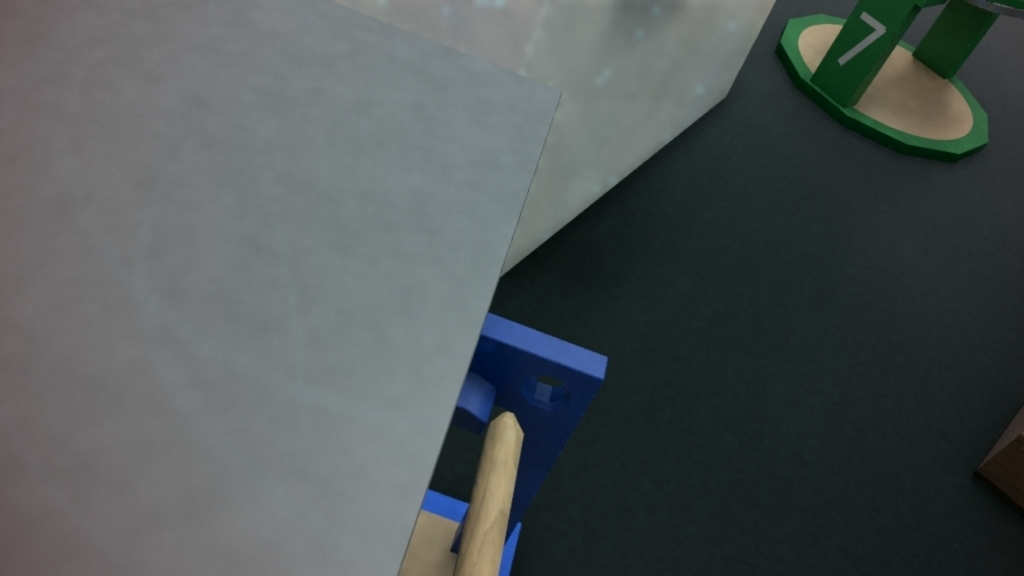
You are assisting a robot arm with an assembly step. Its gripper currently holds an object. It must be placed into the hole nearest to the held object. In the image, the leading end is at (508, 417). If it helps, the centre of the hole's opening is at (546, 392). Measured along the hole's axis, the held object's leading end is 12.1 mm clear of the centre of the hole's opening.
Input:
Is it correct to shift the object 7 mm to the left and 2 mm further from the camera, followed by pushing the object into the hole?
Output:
No. That move goes the wrong way. Swing the object's rear end 3° to the left and 12° further from the camera, pivoting on its leading end. Shift the object 7 mm to the right and 2 mm further from the camera. Then push it straight in.

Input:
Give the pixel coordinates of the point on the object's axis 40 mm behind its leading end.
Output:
(481, 546)

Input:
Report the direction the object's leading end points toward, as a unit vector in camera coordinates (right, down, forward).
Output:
[0.13, -0.51, 0.85]

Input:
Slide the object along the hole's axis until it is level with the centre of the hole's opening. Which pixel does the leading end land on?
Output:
(518, 378)

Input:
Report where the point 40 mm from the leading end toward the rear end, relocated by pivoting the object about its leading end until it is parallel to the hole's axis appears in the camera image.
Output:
(465, 569)
